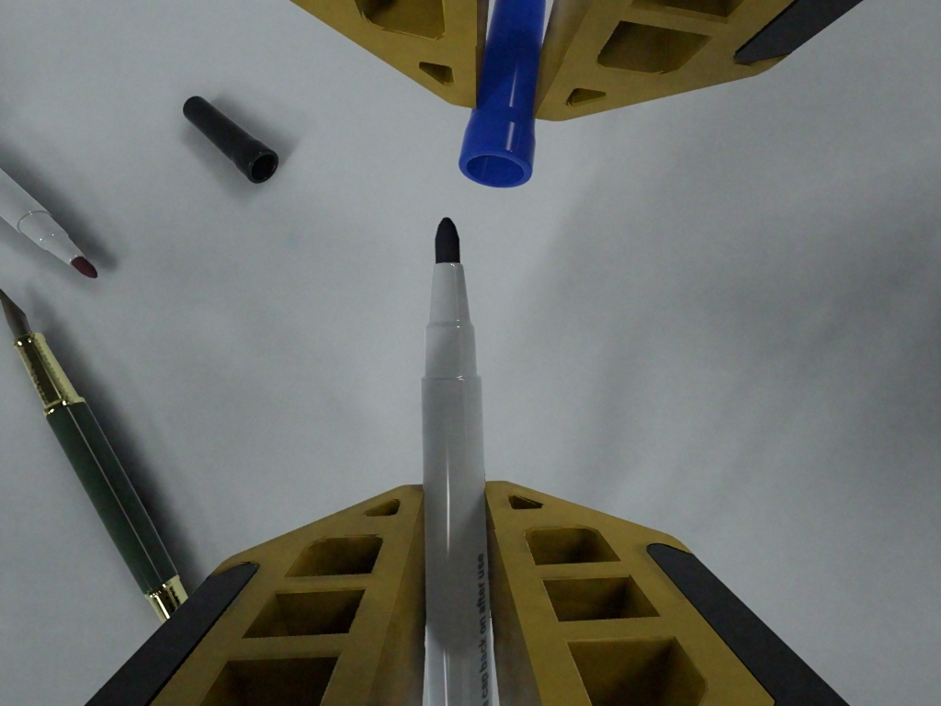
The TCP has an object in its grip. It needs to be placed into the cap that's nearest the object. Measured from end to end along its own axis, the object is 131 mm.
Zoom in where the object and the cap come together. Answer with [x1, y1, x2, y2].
[290, 90, 640, 440]
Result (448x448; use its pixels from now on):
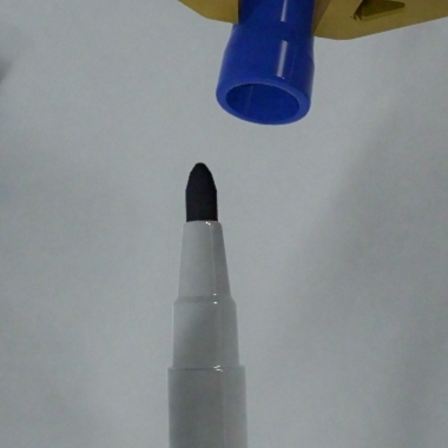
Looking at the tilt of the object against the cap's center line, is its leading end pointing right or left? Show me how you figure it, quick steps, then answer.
Leading end at (200, 163)
30 mm back along its center line: (206, 372)
If it were straight, that would be at (166, 371)
The difference has a component of 39.2 px right
At about 7.12 px/mm, that's 39.2 / 7.12 = 5.5 mm
Its back end leans asin(5.5 / 30) = 11° that way, so its leading end points left
Final answer: left
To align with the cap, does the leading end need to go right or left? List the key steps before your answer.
Leading end at (200, 163), cap at (262, 104)
Gap along the axis ≈ 10.4 mm
Pushed straight in, it lands at (211, 94)
Its miss has a component of 52.0 px left
Scale that way ≈ 6.93 px/mm
Offset = 52.0 / 6.93 = 7.5 mm
Final answer: right
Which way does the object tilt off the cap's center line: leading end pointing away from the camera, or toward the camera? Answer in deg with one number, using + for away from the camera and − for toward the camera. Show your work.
If it were straight, the object would be seen about 69° from end-on
It's seen about 76° from end-on
Its back end leans 76 - 69 = 7° away from the camera, so its leading end points toward the camera
Final answer: -7
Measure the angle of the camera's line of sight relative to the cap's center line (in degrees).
63°
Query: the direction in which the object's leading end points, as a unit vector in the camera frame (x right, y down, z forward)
[-0.03, -1.00, -0.04]
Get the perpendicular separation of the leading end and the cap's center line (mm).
7.5 mm
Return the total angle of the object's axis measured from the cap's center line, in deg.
13°
